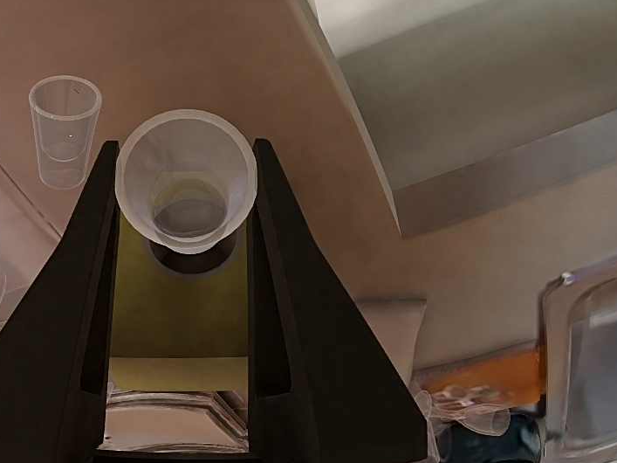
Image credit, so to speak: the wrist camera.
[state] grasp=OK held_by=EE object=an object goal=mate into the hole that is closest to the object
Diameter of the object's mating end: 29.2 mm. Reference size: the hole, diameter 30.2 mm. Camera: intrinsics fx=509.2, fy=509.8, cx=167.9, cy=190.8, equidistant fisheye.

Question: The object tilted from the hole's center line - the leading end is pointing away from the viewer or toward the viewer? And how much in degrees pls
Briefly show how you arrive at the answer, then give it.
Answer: If it were straight, the object would be seen about 33° from end-on
It's seen about 11° from end-on
Its back end leans 33 - 11 = 22° toward the viewer, so its leading end points away from the viewer
Answer: 22° away
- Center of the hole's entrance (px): (192, 234)
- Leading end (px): (189, 217)
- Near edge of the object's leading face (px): (193, 254)
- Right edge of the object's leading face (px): (227, 214)
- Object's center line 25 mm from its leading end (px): (188, 200)
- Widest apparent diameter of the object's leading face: 74 px
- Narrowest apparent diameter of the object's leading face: 72 px
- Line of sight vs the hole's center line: 31°
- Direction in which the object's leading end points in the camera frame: [0.06, 0.24, 0.97]
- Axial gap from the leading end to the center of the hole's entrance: 9.9 mm
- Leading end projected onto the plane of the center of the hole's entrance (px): (191, 233)
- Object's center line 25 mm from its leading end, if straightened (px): (185, 170)
